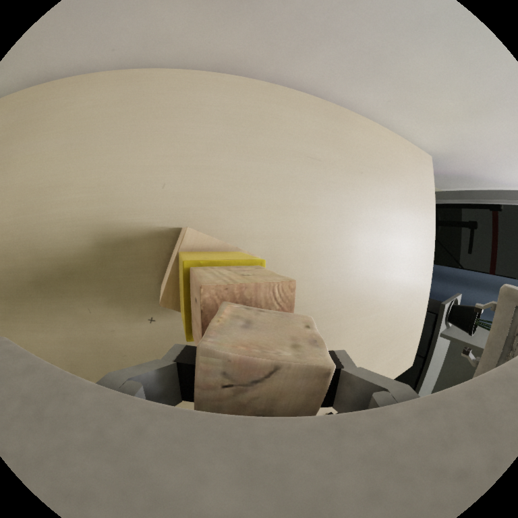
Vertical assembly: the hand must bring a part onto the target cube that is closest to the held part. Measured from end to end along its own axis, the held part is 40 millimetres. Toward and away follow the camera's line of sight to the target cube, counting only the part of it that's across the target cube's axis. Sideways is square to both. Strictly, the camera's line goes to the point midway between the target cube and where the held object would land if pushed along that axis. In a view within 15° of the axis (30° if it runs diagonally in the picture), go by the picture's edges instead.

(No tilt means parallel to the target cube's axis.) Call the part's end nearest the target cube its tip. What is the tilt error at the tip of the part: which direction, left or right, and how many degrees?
Right, 20°
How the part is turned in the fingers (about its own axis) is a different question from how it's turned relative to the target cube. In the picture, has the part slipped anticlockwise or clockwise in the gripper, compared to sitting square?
clockwise
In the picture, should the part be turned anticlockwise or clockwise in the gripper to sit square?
anticlockwise
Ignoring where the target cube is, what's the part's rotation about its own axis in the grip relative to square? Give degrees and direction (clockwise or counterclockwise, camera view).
8° clockwise
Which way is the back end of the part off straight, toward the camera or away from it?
Toward the camera, by 15°.
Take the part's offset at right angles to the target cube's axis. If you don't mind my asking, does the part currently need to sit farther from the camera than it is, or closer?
closer
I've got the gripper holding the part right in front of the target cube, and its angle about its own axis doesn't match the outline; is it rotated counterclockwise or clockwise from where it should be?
It's rotated 8° clockwise from where it should be.
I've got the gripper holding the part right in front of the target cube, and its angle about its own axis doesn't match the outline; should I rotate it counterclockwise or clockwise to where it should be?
Rotate it 8° counterclockwise.
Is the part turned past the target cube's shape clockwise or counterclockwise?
clockwise
